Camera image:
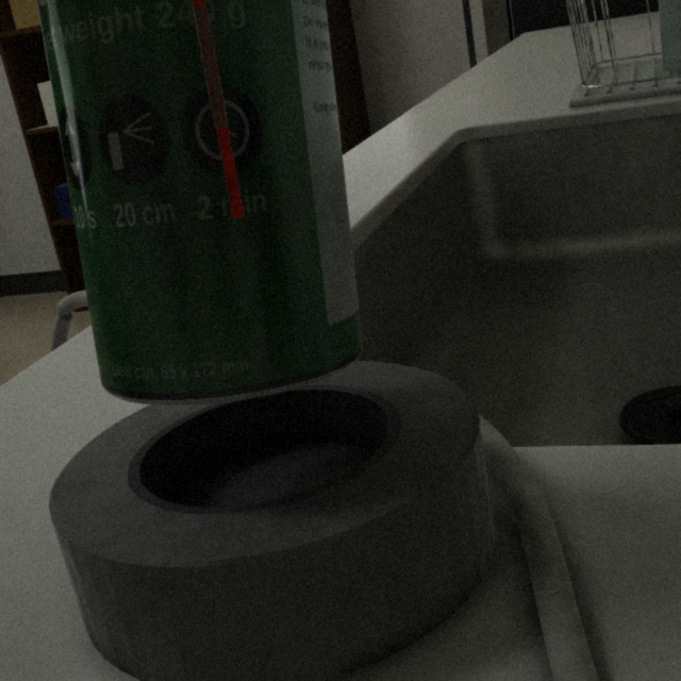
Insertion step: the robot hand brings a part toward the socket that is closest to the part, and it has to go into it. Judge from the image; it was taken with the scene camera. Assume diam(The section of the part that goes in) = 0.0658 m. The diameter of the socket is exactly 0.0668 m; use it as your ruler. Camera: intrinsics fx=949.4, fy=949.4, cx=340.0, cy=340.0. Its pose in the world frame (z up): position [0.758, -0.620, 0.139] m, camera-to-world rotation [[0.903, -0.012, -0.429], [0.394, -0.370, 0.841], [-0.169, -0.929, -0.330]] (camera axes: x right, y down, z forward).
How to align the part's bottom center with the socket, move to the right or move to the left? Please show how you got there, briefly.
Bottom at [235, 371], socket at [264, 441]
Gap along the axis ≈ 22.3 mm
Pushed straight in, it lands at [253, 450]
Its miss has a component of 13.0 px to the left
Scale that way ≈ 3.82 px/mm
Offset = 13.0 / 3.82 = 3.4 mm
So: right
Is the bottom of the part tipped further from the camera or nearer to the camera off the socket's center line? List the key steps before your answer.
If it were straight, the part would be seen about 70° from end-on
It's seen about 77° from end-on
Its tail end leans 77 - 70 = 7° further from the camera, so its bottom points nearer to the camera
So: nearer
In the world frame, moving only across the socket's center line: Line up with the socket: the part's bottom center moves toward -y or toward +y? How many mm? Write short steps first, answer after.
Move to the right ≈ 3.4 mm, along [0.83, 0.55, 0.00]
Move further from the camera ≈ 3.6 mm, along [-0.55, 0.83, 0.00]
y: 3.4 × 0.55 + 3.6 × 0.83 = 4.9 mm
So: 4.9 mm +y
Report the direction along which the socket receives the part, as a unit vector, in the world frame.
[0.00, 0.00, -1.00]
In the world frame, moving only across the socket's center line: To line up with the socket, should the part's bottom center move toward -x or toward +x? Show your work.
Move to the right ≈ 3.4 mm, along [0.83, 0.55, 0.00]
Move further from the camera ≈ 3.6 mm, along [-0.55, 0.83, 0.00]
x: 3.4 × 0.83 + 3.6 × -0.55 = 0.8 mm
So: +x
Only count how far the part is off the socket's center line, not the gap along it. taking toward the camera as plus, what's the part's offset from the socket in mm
+3.6 mm
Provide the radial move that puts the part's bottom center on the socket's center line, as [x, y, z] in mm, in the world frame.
[0.8, 4.9, 0.0]
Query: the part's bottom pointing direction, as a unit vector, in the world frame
[0.00, -0.14, -0.99]
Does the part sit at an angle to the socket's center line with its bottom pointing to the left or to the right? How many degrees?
4° left
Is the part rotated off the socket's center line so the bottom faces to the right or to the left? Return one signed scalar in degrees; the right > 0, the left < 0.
-4
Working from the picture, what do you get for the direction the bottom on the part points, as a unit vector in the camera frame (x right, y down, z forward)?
[0.11, 0.97, 0.21]
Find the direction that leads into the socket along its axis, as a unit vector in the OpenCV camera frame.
[0.17, 0.93, 0.33]
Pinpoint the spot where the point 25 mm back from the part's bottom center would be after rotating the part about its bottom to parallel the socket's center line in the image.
[214, 278]
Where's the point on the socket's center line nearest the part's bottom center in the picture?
[247, 364]
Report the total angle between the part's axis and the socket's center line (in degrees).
8
